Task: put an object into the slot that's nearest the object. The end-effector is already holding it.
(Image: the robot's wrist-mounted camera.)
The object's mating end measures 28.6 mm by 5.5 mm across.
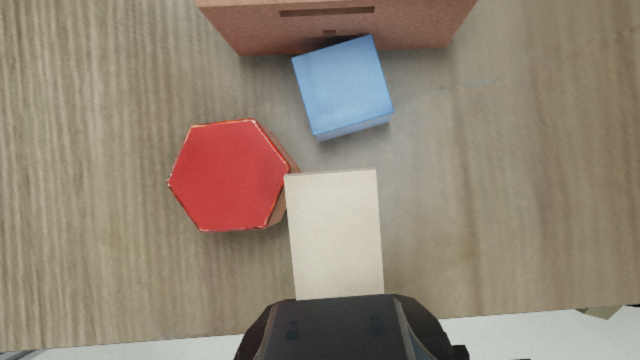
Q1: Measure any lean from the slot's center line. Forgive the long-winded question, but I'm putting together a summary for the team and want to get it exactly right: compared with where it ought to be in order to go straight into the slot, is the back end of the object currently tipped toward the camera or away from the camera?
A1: Away
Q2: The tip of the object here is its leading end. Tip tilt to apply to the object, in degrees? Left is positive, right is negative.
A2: -3°
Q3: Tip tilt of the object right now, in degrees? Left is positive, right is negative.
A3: +3°
